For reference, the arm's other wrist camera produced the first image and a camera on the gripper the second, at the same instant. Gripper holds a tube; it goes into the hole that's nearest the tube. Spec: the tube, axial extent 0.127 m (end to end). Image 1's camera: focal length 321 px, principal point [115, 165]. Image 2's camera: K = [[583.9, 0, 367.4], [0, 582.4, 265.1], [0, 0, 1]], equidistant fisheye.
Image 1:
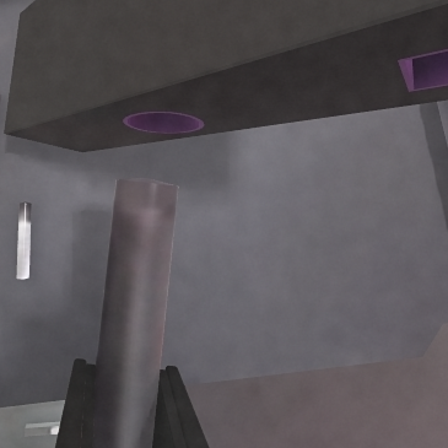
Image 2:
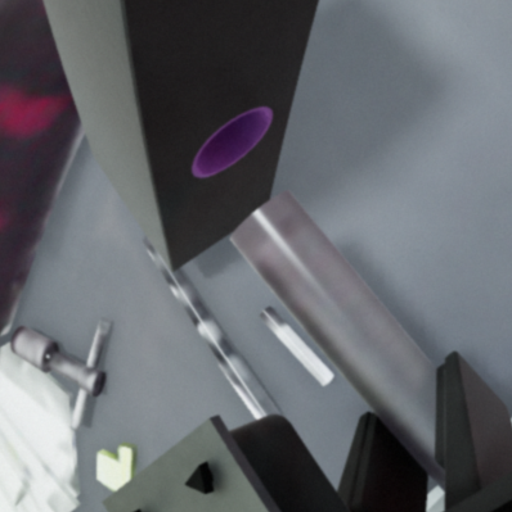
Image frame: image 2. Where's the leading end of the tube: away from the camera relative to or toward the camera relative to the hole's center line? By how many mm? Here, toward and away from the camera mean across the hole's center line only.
2.4 mm toward
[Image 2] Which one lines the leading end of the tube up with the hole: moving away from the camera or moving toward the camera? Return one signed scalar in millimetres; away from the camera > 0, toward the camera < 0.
+2.4
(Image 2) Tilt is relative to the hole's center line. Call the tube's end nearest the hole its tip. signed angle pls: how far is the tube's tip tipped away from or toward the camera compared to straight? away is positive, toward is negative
-6°
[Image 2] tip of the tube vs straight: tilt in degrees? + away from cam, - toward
-6°
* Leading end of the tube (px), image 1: [147, 178]
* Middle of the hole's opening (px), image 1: [163, 123]
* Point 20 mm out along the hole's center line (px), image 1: [159, 179]
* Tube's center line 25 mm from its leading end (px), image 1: [139, 253]
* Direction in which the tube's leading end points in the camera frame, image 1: [0.11, -0.99, 0.04]
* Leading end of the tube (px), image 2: [256, 211]
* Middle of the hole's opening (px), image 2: [232, 143]
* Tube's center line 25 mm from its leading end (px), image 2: [315, 284]
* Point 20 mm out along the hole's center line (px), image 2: [274, 196]
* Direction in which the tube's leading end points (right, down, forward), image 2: [-0.63, -0.77, -0.02]
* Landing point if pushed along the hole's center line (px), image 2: [212, 154]
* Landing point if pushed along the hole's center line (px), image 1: [151, 118]
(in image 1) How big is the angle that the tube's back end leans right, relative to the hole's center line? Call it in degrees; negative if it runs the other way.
-3
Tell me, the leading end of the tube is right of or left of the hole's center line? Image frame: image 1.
Left
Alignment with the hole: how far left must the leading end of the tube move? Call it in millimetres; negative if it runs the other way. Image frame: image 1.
-4.2
